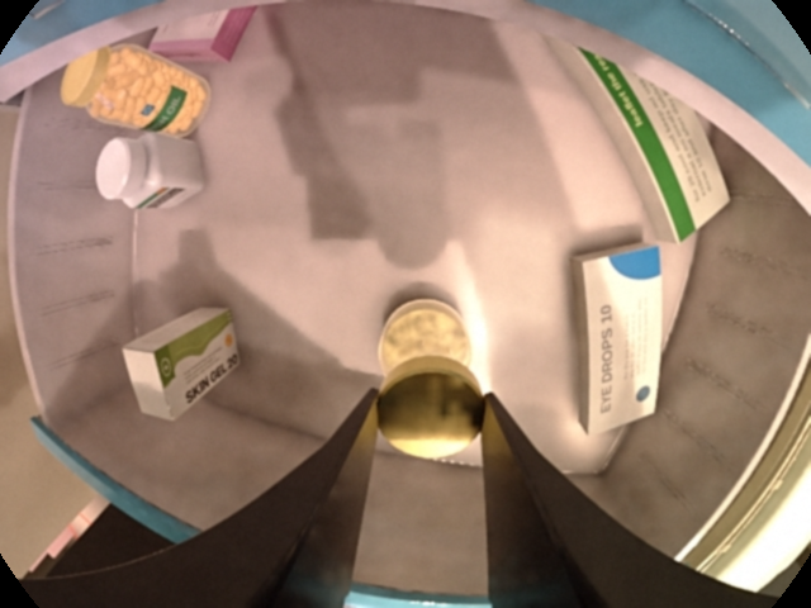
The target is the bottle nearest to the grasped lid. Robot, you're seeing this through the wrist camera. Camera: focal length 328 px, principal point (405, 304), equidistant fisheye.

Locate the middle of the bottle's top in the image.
(425, 377)
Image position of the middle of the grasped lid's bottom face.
(430, 401)
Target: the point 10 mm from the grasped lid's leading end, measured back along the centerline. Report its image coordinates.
(430, 418)
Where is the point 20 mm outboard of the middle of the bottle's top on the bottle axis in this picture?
(425, 401)
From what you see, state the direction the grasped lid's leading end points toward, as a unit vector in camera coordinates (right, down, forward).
[0.07, -0.28, 0.96]
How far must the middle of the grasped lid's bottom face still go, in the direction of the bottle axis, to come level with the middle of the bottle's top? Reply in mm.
28 mm
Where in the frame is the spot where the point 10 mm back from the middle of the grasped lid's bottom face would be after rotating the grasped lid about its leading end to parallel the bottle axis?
(431, 417)
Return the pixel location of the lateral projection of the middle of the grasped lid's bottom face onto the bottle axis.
(425, 413)
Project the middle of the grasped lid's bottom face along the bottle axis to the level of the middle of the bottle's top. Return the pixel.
(430, 367)
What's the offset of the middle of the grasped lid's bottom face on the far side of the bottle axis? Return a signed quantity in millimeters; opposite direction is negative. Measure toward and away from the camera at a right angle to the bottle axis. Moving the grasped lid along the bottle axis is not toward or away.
-5
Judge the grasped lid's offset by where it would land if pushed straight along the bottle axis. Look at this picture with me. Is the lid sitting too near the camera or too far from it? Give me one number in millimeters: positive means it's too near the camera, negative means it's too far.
+5 mm
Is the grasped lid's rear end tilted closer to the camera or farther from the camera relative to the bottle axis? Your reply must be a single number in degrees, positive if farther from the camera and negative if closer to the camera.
1
